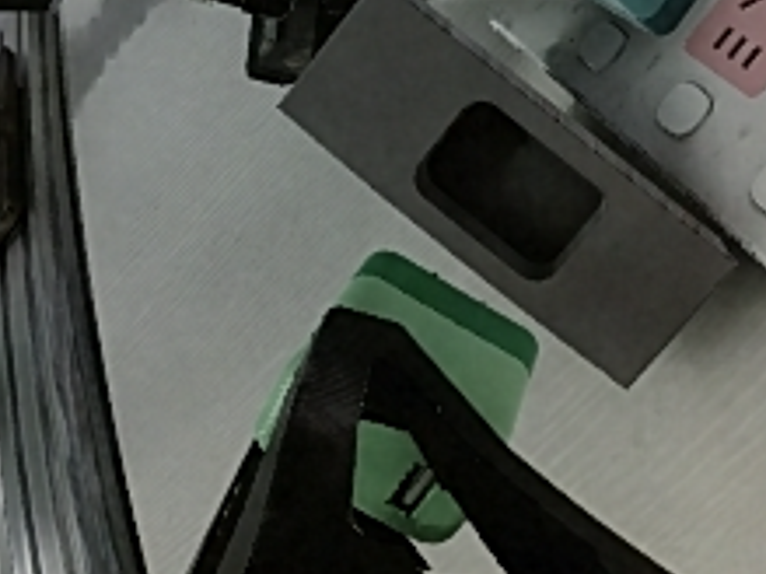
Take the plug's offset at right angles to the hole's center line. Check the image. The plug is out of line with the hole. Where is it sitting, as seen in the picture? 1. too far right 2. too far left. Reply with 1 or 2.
2
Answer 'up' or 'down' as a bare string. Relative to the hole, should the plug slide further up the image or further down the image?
up
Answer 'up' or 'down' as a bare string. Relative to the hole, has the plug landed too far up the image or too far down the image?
down
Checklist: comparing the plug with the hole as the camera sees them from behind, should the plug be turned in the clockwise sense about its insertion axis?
Yes
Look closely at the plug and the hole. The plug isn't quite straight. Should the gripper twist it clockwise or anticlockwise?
clockwise
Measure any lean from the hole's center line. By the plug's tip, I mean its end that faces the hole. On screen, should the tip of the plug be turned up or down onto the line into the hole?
down
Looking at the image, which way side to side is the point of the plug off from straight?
Right
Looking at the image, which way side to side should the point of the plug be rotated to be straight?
Left
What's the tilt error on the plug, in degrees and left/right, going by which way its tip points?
6° right
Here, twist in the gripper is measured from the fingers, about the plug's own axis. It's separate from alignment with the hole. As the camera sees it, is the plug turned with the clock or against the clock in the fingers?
against
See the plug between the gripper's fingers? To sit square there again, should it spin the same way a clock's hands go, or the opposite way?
It should spin the same way as a clock's hands, by 2°.
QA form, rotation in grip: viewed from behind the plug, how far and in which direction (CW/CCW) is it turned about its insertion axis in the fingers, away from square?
2° CCW
